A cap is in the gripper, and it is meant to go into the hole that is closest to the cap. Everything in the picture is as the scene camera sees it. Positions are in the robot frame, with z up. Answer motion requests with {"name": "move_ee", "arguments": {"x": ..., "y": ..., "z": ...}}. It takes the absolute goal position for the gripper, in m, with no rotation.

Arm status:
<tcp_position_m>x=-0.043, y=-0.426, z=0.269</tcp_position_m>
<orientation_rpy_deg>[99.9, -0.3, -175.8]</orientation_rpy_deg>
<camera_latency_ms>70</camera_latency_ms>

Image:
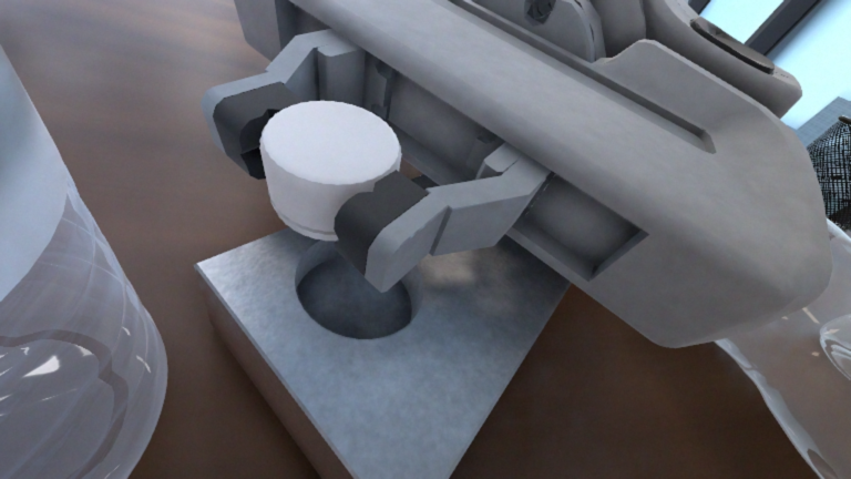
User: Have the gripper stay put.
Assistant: {"name": "move_ee", "arguments": {"x": -0.043, "y": -0.426, "z": 0.269}}
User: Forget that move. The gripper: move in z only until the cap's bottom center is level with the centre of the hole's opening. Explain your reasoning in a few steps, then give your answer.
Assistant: Now at x=-0.043, y=-0.426, z=0.269
Move by x=0.000, y=0.000, z=-0.009
x: -0.043 + 0.000 = -0.043
y: -0.426 + 0.000 = -0.426
z: 0.269 - 0.009 = 0.260
Answer: {"name": "move_ee", "arguments": {"x": -0.043, "y": -0.426, "z": 0.260}}
